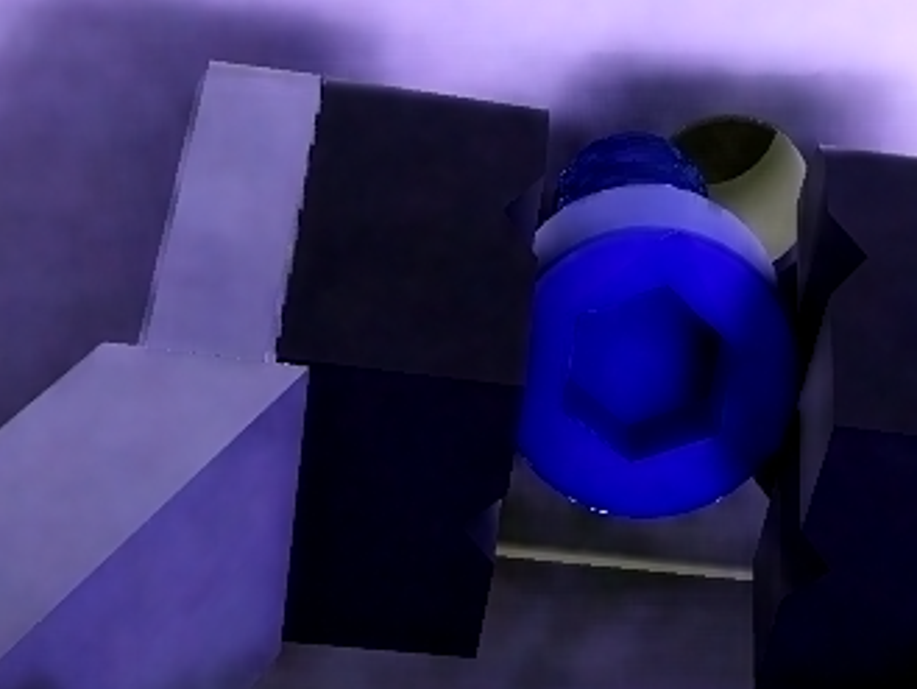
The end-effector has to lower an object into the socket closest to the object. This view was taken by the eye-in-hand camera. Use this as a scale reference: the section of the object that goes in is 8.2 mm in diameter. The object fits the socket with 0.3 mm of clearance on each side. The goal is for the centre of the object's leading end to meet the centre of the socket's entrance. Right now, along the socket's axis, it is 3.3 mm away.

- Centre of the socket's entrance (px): (727, 197)
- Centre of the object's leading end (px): (631, 208)
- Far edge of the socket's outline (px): (743, 273)
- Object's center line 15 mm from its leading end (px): (641, 285)
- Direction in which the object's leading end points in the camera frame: [-0.04, -0.13, 0.99]
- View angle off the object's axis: 14.0 degrees
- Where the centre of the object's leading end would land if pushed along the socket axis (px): (627, 186)
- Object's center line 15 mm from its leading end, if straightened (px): (651, 322)
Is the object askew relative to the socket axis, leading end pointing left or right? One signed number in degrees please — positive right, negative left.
0.2
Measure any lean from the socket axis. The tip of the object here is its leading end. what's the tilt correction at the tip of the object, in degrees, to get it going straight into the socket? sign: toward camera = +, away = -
+7.3°
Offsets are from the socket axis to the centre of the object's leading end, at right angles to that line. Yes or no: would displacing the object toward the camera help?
No
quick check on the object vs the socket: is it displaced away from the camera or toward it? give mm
toward the camera, 1.9 mm
